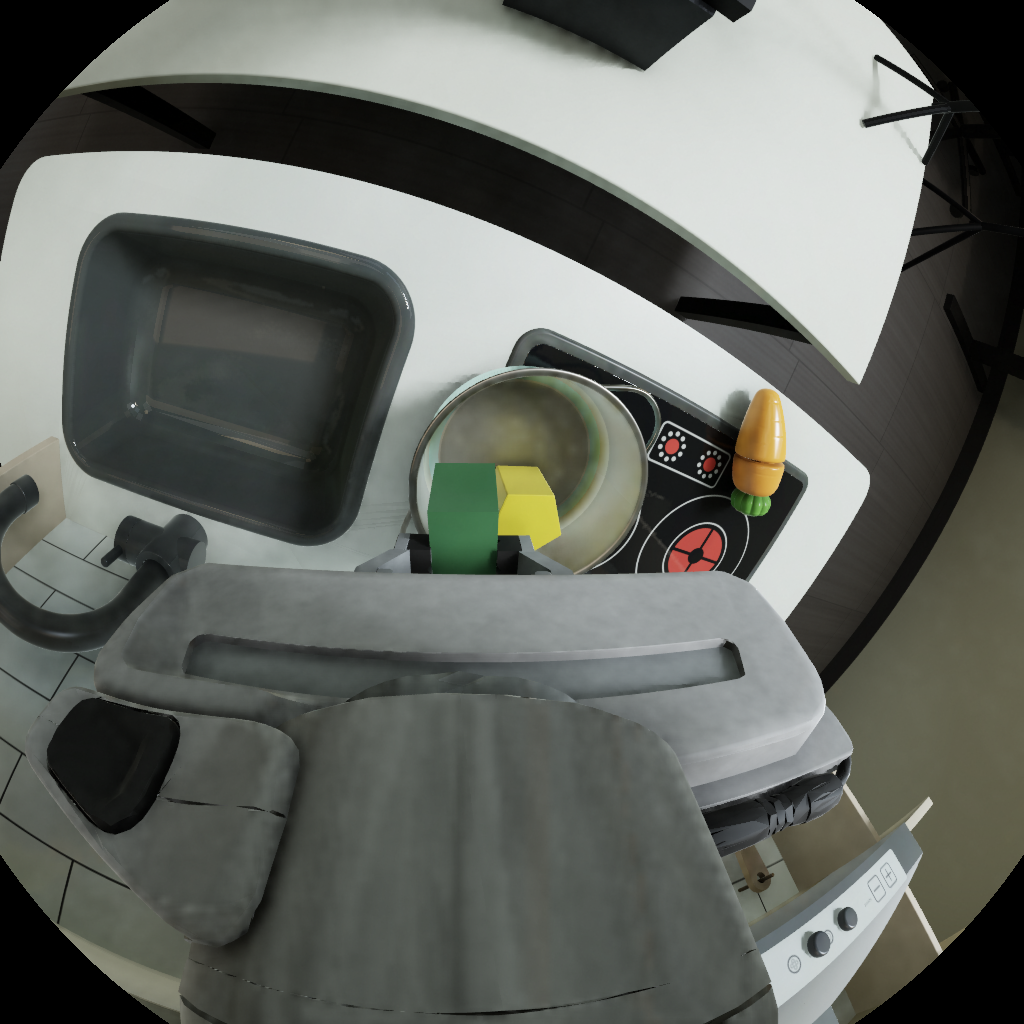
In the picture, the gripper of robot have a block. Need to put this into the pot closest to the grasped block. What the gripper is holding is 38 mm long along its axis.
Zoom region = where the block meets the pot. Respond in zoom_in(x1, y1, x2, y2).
zoom_in(120, 230, 750, 860)
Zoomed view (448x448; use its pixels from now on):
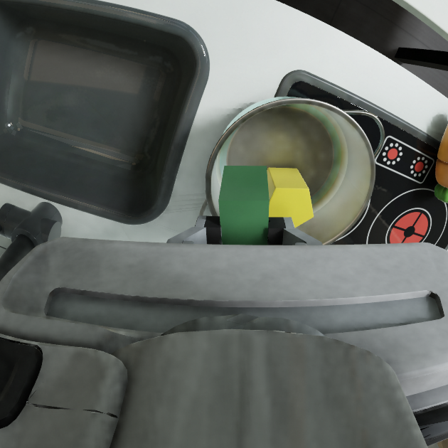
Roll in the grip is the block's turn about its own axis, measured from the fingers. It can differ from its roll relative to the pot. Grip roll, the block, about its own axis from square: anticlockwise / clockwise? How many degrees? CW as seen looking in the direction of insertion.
Anticlockwise, 1 degree
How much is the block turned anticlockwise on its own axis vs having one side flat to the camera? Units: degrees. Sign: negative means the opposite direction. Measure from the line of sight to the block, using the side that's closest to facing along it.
2
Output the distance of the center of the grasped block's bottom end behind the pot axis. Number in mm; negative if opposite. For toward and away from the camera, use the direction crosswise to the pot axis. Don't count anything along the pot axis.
-11
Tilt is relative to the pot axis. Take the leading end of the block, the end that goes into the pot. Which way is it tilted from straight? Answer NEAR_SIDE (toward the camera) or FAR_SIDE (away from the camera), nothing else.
NEAR_SIDE
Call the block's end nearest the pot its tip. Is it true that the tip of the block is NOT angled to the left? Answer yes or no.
yes
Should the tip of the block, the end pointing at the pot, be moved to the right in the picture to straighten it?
No
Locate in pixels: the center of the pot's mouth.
(294, 187)
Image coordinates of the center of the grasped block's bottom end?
(245, 191)
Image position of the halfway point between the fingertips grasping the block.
(244, 226)
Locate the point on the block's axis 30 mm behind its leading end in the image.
(244, 219)
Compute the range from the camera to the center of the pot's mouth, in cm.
20.5 cm
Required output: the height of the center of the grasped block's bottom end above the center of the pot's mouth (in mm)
4 mm
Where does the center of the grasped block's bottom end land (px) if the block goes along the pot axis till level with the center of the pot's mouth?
(245, 188)
